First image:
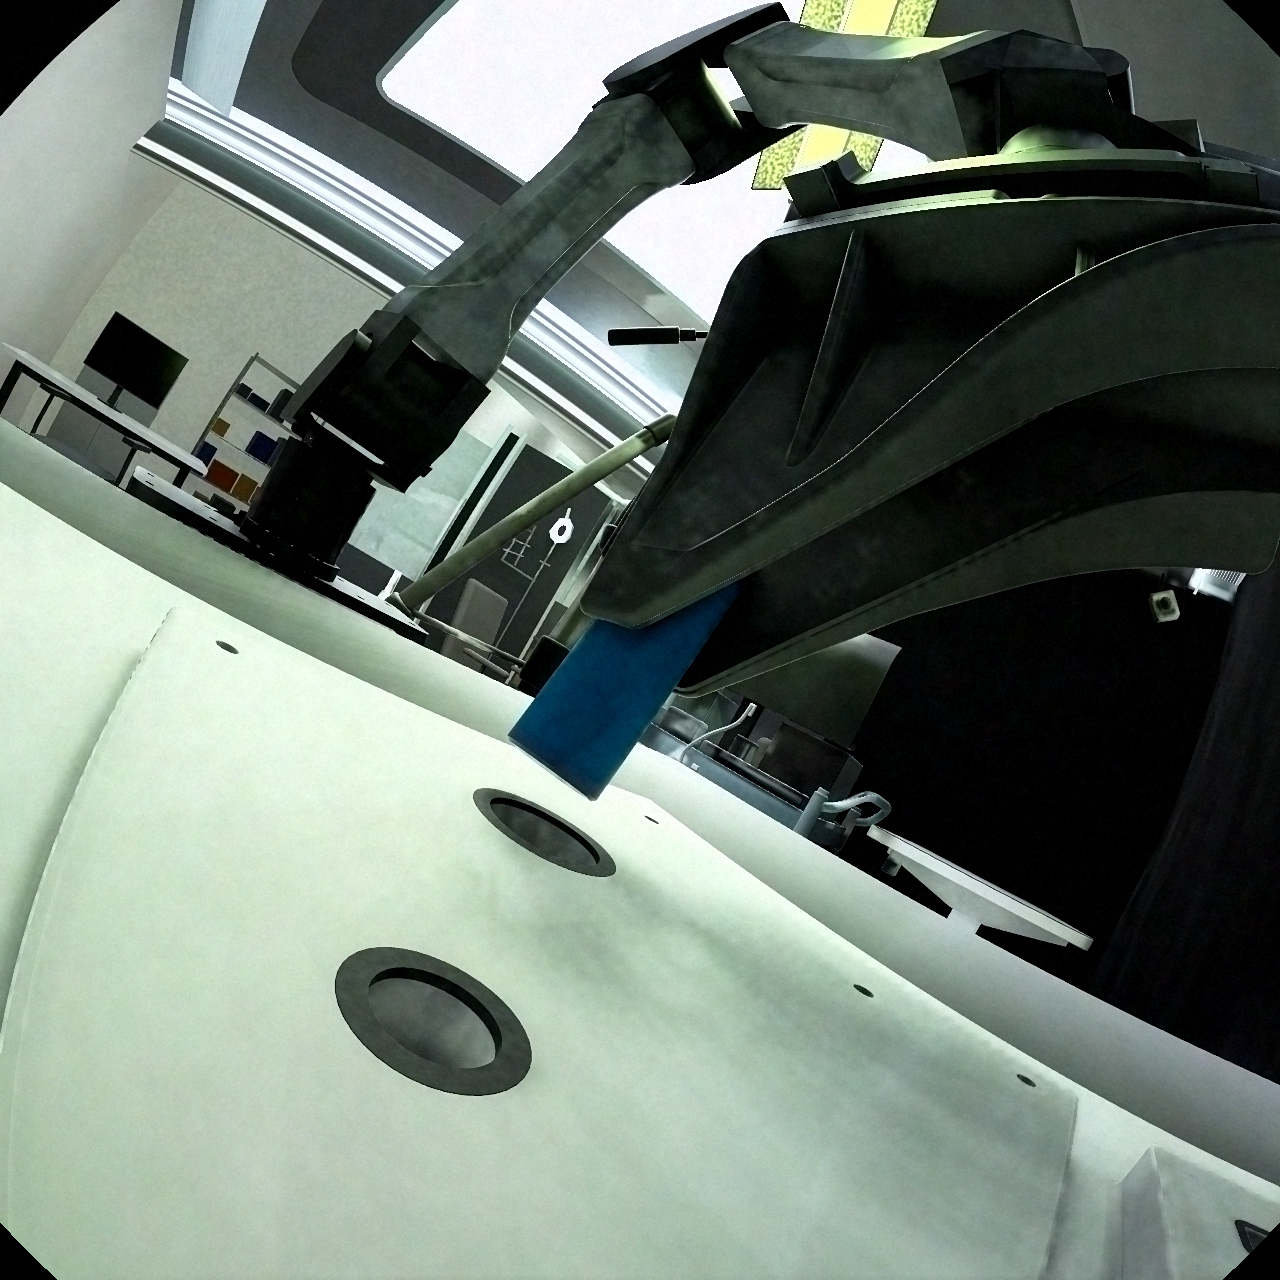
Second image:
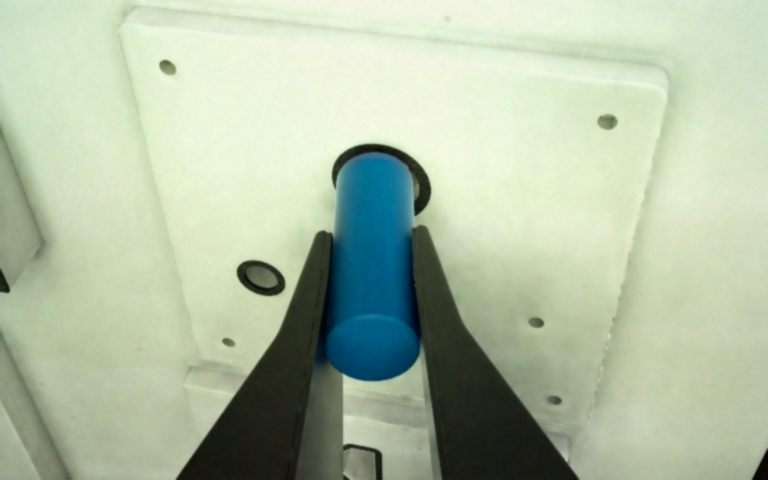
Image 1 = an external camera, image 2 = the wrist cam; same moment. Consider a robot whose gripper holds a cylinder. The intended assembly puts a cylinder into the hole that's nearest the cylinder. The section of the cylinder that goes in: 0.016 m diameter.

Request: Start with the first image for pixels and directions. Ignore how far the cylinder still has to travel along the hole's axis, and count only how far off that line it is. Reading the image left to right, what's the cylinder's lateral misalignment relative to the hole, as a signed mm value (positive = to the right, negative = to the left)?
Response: -3.6 mm
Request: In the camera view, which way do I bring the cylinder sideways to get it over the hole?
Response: To the right
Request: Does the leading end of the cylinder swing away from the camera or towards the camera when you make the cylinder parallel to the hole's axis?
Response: Away
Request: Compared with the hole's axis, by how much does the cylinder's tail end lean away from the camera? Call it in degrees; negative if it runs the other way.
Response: 13.1
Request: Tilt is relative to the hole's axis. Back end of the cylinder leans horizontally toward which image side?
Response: Right
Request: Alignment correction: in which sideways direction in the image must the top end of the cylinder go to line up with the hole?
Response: Left
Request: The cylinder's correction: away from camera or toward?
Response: Toward the camera.
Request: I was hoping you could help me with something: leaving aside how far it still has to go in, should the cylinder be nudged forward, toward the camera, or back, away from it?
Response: forward
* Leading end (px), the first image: (549, 771)
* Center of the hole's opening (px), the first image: (545, 830)
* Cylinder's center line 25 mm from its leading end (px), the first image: (646, 638)
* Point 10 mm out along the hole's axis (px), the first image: (580, 769)
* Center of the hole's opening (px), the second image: (380, 184)
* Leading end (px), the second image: (374, 182)
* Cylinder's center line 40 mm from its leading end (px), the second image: (373, 314)
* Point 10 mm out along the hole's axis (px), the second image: (370, 214)
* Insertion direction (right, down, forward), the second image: [0.23, -0.69, 0.69]
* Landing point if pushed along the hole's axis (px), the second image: (382, 162)
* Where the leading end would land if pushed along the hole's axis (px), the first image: (527, 809)
